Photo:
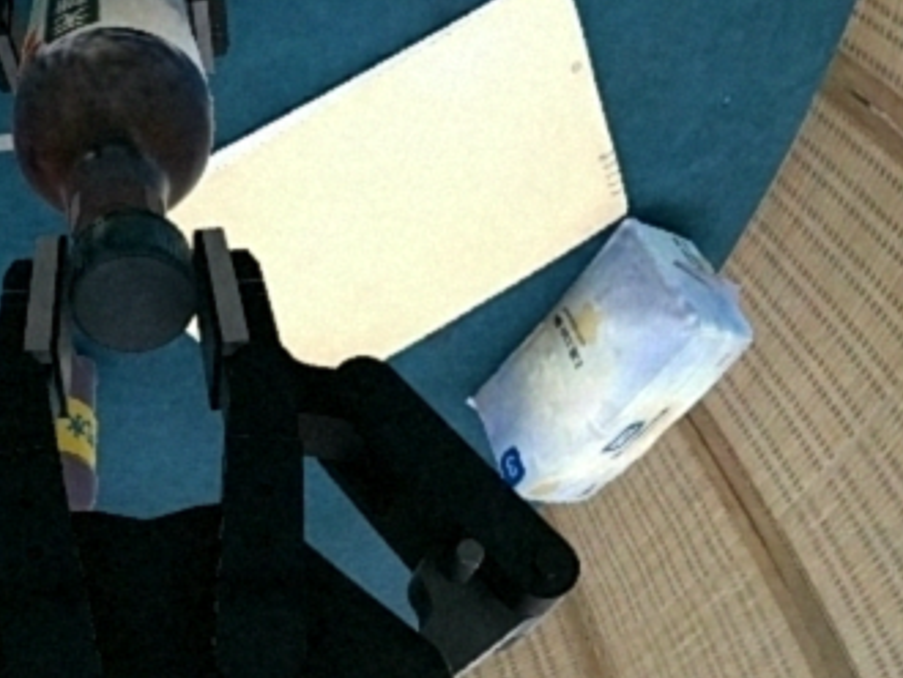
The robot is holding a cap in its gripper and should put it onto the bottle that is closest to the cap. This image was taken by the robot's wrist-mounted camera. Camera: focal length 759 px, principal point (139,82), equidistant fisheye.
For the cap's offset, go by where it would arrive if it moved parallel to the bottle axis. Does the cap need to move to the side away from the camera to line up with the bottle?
Yes
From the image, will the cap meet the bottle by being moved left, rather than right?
Yes
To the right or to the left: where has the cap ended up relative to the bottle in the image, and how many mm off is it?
To the right, 3.3 mm
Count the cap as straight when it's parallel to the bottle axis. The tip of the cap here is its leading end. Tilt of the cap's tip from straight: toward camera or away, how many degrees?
Away, 10°
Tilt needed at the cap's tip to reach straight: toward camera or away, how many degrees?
Toward, 10°
